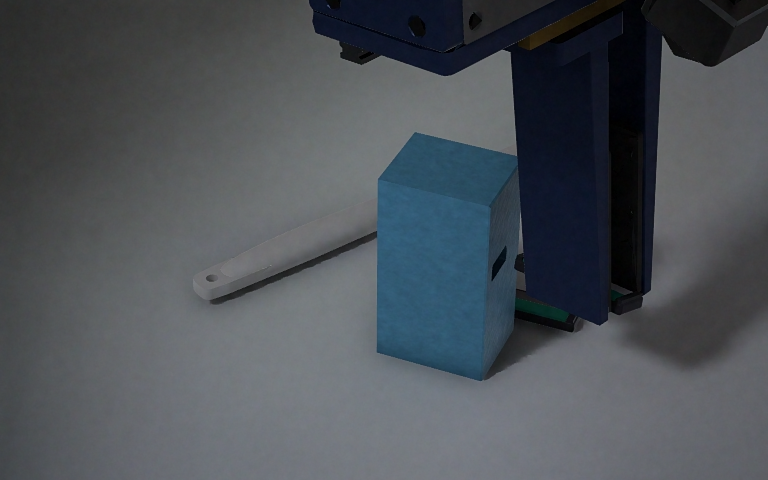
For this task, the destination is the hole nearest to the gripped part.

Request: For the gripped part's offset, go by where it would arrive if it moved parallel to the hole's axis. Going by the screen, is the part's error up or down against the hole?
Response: The error is up on the screen.
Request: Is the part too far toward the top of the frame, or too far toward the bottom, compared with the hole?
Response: Too far toward the top
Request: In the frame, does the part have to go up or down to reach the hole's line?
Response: It has to go down in the frame.
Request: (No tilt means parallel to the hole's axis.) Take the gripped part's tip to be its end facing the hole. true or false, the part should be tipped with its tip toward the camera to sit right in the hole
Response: true
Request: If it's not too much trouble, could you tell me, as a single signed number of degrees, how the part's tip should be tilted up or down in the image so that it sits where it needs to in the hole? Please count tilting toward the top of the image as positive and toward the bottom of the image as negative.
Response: -8°
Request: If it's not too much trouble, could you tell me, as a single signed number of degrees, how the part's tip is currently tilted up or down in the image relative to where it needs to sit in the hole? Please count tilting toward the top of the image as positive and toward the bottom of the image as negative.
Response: +8°
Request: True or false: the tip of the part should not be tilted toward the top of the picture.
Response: True
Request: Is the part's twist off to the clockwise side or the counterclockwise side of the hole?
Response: clockwise
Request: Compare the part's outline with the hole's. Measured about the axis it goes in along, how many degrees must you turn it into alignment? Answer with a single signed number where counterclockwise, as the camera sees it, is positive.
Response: +16 degrees
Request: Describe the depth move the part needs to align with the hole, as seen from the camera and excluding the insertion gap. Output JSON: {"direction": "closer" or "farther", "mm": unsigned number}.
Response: {"direction": "closer", "mm": 3}
